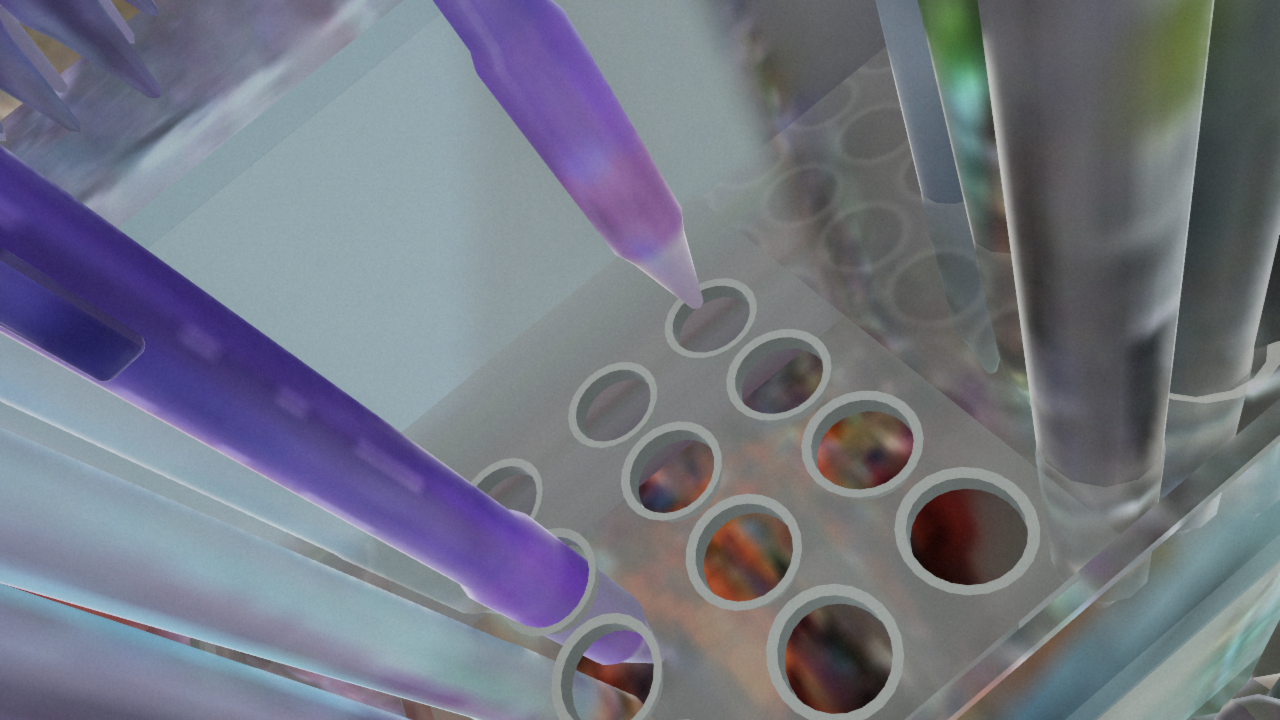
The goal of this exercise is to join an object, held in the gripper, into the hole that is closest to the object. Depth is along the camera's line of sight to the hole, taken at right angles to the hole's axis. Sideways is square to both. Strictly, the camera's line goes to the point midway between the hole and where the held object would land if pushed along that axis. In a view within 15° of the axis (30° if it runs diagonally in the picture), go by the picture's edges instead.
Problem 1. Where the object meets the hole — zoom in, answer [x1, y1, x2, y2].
[560, 90, 880, 410]
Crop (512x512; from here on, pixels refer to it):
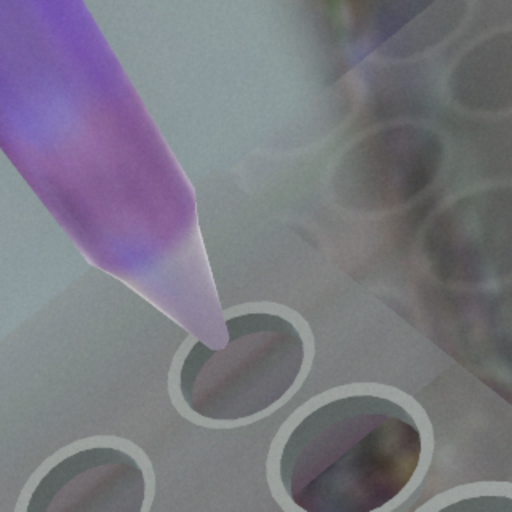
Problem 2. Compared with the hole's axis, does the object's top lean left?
yes
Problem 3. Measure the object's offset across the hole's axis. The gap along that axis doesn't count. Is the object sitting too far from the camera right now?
Yes
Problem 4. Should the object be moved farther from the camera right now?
No
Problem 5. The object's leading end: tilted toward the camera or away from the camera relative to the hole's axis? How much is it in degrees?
6° toward
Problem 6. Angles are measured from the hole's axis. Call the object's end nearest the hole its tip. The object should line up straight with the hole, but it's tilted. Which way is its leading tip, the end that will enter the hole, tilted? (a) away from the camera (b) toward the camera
b
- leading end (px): [223, 348]
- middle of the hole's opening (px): [239, 363]
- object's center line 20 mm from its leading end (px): [112, 184]
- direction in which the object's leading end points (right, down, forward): [0.48, 0.60, 0.64]
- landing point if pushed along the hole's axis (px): [228, 355]
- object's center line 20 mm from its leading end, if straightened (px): [128, 193]
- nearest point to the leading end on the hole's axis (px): [235, 356]
